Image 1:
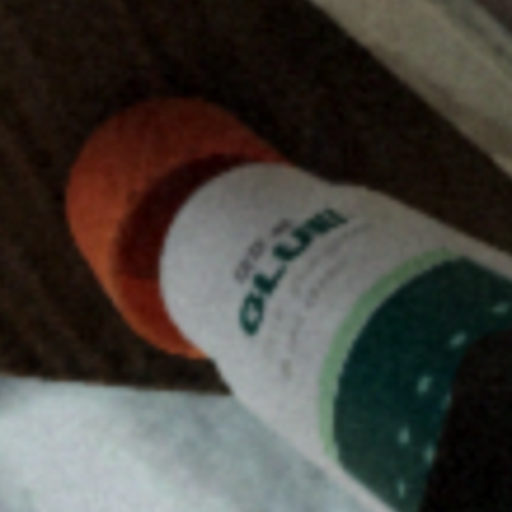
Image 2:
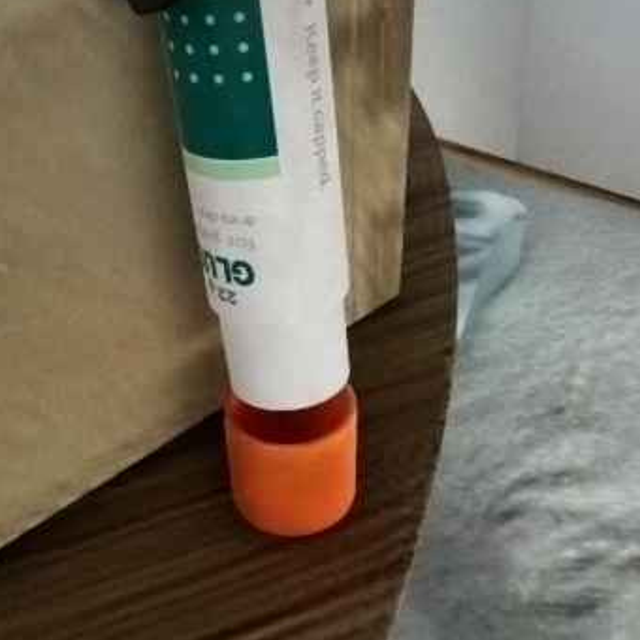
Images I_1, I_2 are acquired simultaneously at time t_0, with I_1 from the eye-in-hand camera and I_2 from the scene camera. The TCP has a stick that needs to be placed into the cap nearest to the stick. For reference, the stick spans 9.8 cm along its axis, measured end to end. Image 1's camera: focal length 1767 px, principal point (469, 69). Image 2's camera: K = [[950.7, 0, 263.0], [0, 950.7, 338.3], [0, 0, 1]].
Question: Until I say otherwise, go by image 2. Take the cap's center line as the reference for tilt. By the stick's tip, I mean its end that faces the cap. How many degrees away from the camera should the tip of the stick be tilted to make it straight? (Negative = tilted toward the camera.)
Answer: 5°
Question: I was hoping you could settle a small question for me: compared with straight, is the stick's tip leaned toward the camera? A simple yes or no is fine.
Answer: Yes
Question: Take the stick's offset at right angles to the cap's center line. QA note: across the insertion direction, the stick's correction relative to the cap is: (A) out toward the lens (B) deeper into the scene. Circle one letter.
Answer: A
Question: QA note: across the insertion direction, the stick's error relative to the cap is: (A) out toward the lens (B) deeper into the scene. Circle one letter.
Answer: B
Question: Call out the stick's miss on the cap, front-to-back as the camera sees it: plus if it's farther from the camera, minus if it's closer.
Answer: +3.1 mm
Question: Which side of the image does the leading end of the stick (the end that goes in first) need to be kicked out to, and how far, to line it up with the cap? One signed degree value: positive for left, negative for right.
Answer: 4°
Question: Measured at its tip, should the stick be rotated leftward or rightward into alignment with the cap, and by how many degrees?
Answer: Leftward, 4°
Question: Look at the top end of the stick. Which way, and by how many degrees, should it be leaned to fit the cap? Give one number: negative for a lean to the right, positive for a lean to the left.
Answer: -4°
